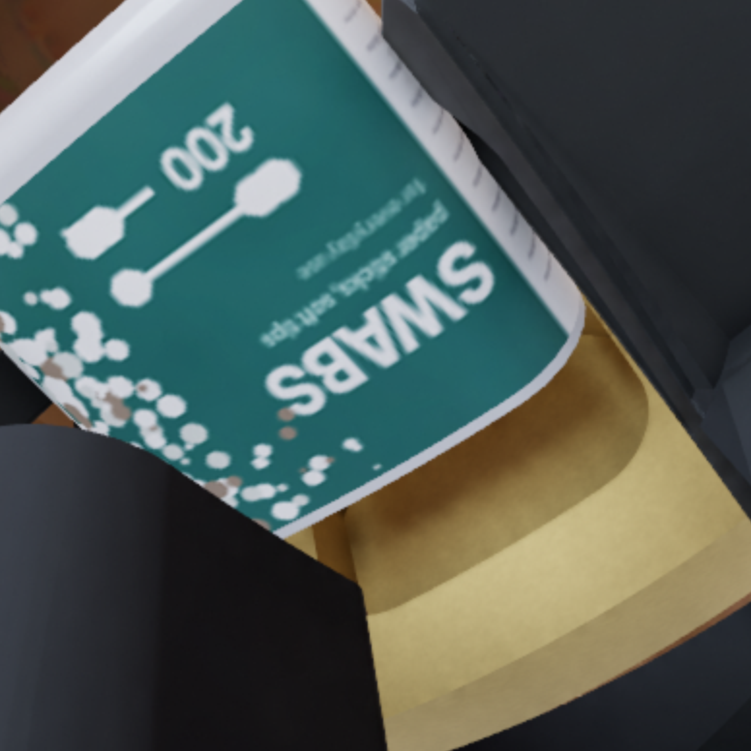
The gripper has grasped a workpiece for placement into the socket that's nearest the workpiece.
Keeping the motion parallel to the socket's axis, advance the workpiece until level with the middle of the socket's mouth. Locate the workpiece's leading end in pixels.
[473, 465]

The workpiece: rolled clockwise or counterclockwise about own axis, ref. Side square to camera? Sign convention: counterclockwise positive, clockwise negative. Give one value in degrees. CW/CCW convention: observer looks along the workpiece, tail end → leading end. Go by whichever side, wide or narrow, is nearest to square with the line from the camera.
-20

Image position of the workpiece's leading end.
[380, 389]

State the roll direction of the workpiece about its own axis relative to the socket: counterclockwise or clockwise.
clockwise

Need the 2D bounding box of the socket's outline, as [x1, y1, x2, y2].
[306, 302, 647, 613]

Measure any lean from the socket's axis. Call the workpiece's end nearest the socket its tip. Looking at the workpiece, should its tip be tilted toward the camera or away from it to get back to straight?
away

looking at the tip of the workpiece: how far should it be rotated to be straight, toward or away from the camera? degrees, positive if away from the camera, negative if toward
+11°

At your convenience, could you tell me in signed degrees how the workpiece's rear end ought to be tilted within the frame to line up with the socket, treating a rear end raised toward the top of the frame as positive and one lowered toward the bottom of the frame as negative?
-6°

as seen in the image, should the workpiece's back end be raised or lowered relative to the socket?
it should be lowered.

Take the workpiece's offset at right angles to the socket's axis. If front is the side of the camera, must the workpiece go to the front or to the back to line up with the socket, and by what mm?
To the back, 3 mm.

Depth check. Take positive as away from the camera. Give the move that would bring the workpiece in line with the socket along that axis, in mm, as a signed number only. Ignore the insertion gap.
+3

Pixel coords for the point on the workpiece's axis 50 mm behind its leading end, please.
[146, 129]
